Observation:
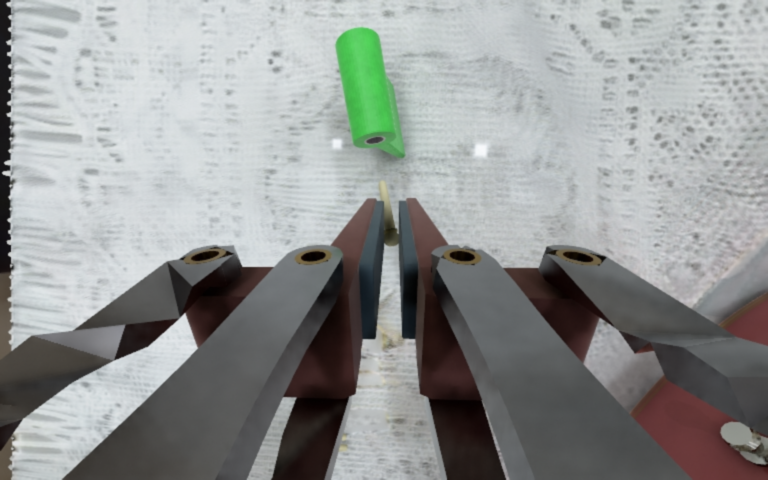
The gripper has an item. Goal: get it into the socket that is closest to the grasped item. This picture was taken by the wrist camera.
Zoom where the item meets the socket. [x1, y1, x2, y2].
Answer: [310, 120, 450, 260]
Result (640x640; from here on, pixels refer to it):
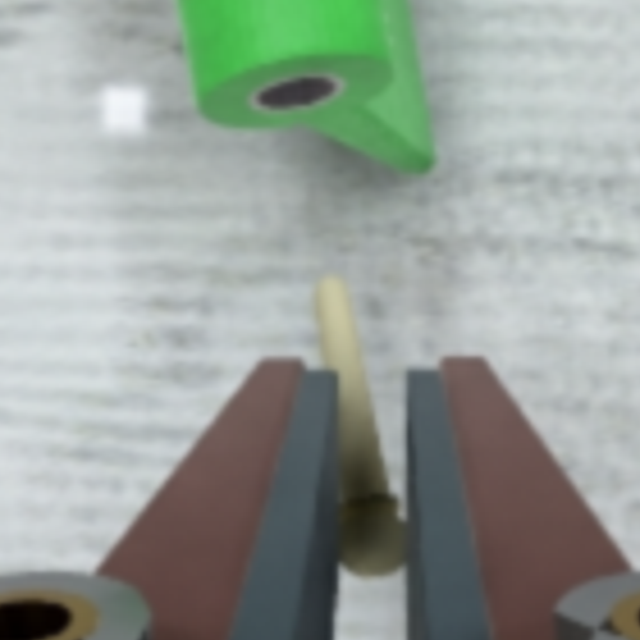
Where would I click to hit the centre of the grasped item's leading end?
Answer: (329,280)
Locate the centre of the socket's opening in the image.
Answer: (296,93)
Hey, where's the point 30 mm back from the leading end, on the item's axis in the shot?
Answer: (378,575)
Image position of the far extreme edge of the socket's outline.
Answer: (299,106)
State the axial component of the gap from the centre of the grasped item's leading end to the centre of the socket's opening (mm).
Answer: 19.1 mm
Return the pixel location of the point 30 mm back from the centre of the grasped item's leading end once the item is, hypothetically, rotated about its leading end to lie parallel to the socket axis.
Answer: (382,577)
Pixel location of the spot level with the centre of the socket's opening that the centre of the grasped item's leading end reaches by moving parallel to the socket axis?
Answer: (294,87)
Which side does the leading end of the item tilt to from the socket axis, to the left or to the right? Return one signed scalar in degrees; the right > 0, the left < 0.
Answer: 1
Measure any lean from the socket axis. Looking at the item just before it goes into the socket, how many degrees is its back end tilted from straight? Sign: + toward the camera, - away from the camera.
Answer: +13°
